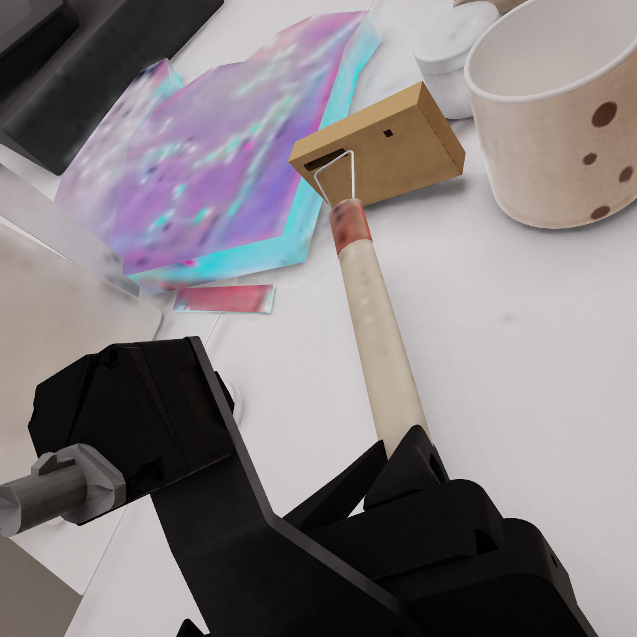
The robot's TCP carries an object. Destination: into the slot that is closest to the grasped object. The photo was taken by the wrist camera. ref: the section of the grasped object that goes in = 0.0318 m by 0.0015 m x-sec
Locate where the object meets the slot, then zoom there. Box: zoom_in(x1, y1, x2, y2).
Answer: zoom_in(230, 110, 400, 280)
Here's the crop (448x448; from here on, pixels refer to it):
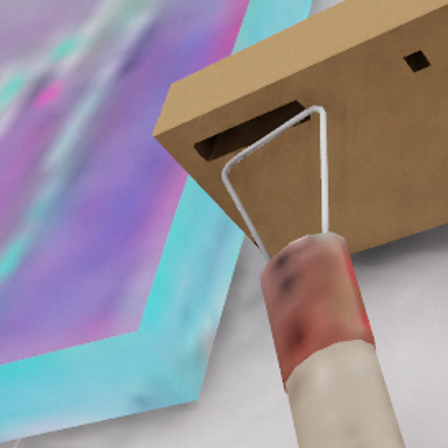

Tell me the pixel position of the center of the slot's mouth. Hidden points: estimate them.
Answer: [250, 132]

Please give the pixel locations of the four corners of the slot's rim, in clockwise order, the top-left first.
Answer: [190, 145], [297, 99], [313, 118], [207, 162]

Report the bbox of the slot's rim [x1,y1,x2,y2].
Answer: [190, 99, 313, 162]

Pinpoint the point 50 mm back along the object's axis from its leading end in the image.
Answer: [301, 256]

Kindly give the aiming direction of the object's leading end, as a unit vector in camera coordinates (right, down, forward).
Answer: [-0.13, -0.77, 0.62]

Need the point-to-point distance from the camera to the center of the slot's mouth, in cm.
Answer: 35.7 cm

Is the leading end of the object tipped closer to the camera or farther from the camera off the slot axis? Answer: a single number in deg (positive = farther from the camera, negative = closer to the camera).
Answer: 17

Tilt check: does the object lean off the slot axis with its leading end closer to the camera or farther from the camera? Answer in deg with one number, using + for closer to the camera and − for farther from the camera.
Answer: -17

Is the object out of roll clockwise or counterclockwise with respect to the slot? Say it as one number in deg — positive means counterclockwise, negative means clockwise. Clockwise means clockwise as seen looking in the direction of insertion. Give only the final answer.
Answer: -4

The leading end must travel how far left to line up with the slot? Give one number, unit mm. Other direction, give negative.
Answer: 5

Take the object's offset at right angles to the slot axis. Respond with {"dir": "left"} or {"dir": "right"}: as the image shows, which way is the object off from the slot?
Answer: {"dir": "right"}

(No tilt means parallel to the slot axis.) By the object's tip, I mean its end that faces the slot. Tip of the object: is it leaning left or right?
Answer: Left.

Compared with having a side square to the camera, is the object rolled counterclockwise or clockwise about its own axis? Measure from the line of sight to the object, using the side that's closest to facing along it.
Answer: Counterclockwise

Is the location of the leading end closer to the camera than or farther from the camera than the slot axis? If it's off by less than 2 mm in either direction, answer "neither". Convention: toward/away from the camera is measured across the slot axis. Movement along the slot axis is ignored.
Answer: Closer
